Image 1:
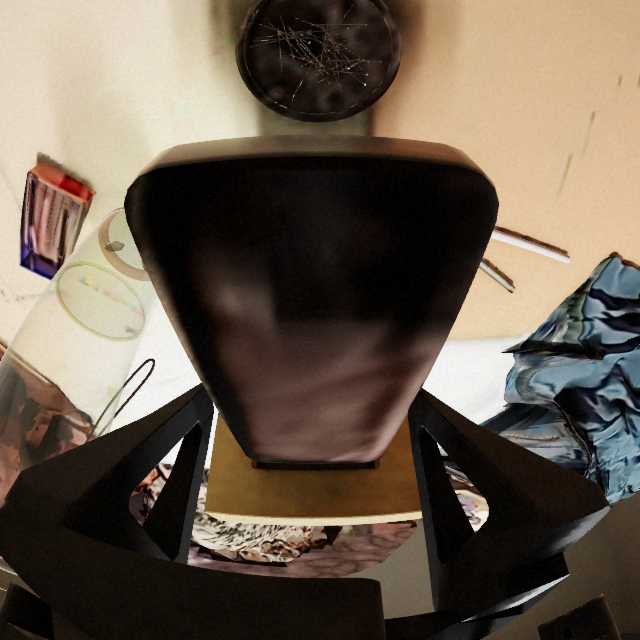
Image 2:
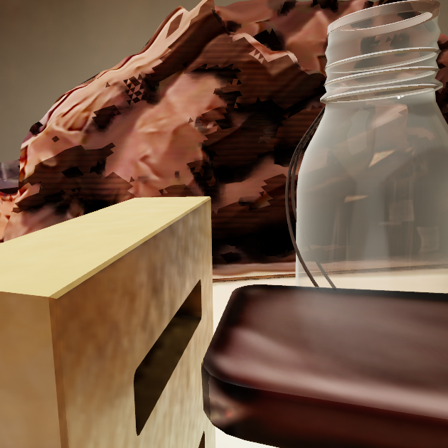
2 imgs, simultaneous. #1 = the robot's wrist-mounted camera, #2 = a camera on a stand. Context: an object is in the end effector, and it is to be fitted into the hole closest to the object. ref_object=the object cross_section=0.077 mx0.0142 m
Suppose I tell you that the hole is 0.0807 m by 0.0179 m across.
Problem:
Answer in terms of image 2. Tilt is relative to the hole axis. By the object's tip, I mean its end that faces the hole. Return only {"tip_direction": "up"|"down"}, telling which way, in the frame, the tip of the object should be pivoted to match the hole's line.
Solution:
{"tip_direction": "up"}
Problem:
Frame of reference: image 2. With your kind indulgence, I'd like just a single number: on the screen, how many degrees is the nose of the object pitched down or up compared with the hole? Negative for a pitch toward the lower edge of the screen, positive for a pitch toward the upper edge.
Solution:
-2°
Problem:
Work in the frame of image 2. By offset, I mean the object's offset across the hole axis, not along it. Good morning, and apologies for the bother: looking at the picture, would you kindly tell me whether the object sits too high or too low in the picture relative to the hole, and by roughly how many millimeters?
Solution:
Too high, by 2 mm
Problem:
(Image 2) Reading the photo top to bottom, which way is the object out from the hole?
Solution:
Toward the top
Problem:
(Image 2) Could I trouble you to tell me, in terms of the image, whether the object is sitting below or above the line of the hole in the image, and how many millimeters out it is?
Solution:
Above, 2 mm
